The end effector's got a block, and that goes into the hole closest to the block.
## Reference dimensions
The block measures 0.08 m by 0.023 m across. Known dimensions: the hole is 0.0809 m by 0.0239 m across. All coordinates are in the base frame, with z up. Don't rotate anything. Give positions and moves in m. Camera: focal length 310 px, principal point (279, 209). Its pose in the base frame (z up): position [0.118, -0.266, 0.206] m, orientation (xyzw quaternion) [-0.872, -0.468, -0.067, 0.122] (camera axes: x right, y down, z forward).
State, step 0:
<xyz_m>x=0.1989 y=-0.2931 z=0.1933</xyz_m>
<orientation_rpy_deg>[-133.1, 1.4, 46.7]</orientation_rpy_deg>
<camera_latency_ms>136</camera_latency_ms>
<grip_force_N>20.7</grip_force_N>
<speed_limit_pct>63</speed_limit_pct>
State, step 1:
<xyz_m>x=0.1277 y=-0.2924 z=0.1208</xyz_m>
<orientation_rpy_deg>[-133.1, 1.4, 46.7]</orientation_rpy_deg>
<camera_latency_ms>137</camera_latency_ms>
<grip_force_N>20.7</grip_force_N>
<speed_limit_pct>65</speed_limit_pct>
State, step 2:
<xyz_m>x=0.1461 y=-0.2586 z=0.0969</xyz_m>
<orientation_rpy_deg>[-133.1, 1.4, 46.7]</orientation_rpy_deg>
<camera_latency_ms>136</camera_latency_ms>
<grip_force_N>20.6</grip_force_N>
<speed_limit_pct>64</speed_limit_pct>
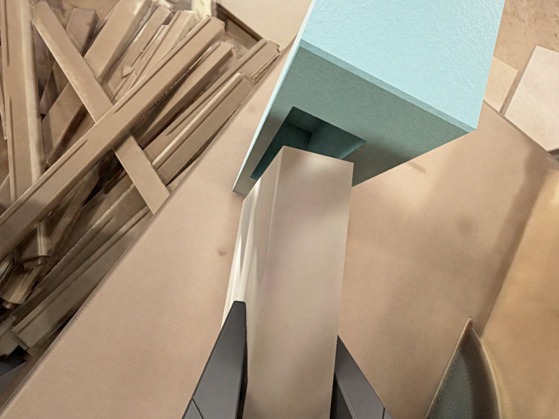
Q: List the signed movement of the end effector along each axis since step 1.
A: x=0.0184 y=0.0338 z=-0.0239
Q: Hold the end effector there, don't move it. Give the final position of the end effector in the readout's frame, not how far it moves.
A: x=0.1461 y=-0.2586 z=0.0969
